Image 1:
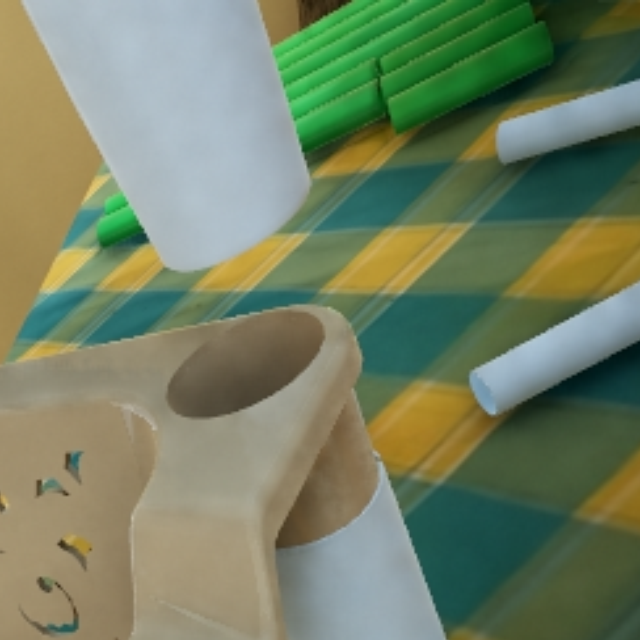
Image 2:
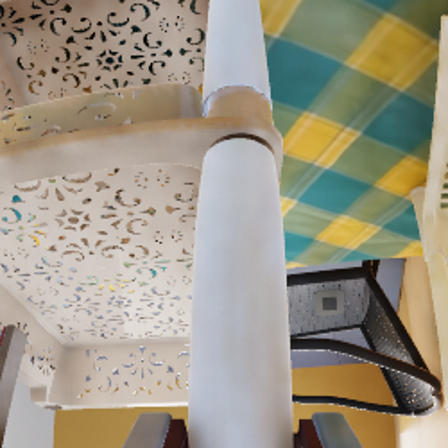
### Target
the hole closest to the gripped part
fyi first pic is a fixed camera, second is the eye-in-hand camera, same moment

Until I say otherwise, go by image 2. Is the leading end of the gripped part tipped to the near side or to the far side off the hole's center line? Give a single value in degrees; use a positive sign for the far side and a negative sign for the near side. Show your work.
If it were straight, the gripped part would be seen about 47° from end-on
It's seen about 46° from end-on
Its rear end leans 47 - 46 = 1° to the near side, so its leading end points to the far side
=> 1

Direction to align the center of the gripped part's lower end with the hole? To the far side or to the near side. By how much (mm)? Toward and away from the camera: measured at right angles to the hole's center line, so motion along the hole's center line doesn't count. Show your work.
Image 2: leading end at [239, 161], hole at [240, 156]
Image 1: leading end at [234, 224], hole at [241, 364]
Let g be the gap along the axis, d the offset away from image 2's camera, and s the offset to the right in image 2
s ≈ -0.3 mm
In image 2 it looks 1.2 mm out along the axis: 0.72 g + 0.7 d = 1.2
In image 1 it looks 12.5 mm out along the axis: 0.87 g - 0.4 d - 0.28 s = 12.5
Solving: g = 10.2 mm, d = -8.8 mm
=> Far side, 8.8 mm

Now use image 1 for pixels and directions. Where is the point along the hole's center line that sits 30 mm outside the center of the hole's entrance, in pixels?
[106, 75]

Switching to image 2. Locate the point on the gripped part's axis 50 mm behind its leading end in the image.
[240, 383]

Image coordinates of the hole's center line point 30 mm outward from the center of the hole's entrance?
[241, 257]

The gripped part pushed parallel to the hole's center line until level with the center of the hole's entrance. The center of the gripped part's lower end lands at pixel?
[238, 131]

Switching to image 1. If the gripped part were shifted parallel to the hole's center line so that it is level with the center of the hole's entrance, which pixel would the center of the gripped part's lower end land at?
[271, 310]
